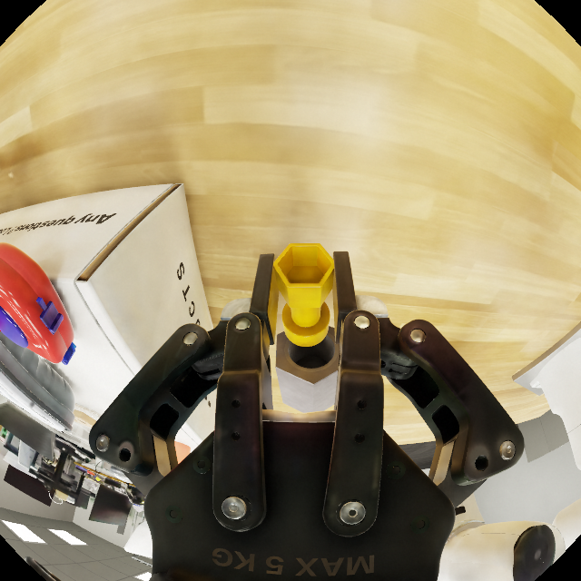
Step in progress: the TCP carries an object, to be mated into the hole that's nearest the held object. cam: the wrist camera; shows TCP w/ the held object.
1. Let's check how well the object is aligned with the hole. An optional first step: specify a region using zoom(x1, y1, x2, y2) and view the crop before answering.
zoom(180, 160, 410, 390)
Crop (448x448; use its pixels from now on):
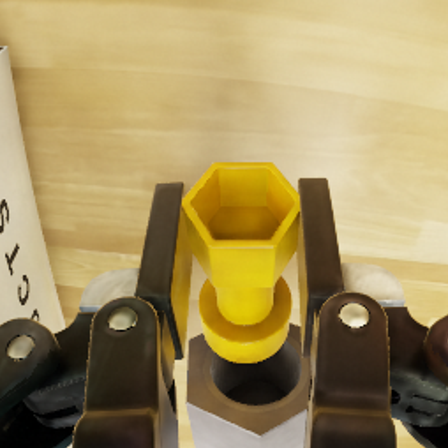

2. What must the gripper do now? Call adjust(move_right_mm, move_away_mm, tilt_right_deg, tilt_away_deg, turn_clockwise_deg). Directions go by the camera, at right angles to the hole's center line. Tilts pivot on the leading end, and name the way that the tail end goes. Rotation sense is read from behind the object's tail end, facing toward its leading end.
adjust(3.2, -12.5, 0, 16, 0)

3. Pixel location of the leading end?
(245, 323)

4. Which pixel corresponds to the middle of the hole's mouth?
(256, 366)

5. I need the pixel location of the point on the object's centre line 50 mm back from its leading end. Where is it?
(243, 239)

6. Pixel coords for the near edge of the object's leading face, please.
(246, 364)

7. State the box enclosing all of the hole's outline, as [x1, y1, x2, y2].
[210, 332, 301, 405]

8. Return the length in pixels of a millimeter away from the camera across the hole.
2.5

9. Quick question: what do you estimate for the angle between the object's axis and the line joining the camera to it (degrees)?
25°

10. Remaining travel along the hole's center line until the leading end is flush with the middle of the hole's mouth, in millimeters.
7.3 mm

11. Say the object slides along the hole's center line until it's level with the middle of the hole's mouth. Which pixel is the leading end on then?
(246, 337)

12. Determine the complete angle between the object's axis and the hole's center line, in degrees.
16°
